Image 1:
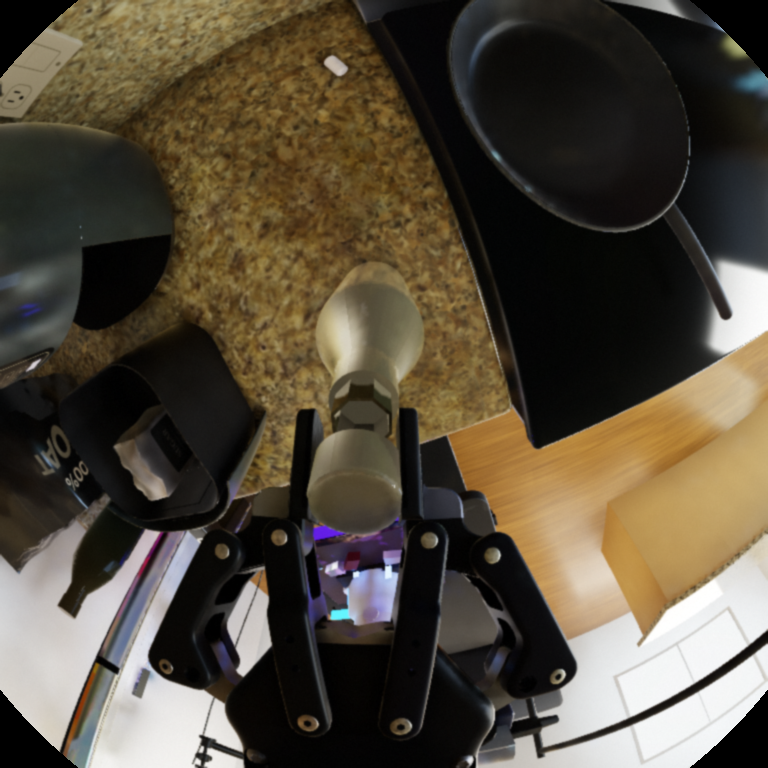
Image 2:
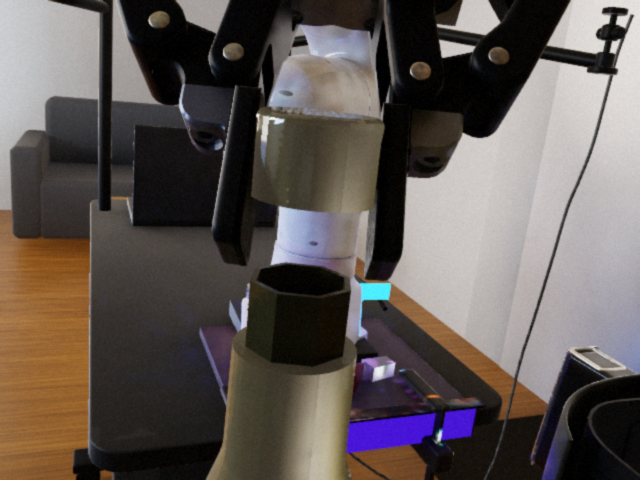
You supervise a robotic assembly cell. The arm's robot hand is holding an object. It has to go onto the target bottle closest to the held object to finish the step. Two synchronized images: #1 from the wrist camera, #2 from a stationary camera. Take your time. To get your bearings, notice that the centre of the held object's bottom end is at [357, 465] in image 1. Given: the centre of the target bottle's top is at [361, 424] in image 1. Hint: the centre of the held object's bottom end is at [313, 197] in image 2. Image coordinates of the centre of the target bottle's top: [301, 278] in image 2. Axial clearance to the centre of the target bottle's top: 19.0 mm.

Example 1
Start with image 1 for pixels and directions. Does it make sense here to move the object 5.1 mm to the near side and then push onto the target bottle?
Yes. It's already straight, so go ahead.
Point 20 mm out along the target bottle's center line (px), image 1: [359, 455]
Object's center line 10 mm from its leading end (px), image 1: [356, 484]
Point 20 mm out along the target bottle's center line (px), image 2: [309, 197]
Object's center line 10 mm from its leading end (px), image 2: [317, 155]
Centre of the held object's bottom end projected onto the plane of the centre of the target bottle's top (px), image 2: [305, 272]
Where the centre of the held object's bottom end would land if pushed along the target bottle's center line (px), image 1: [360, 435]
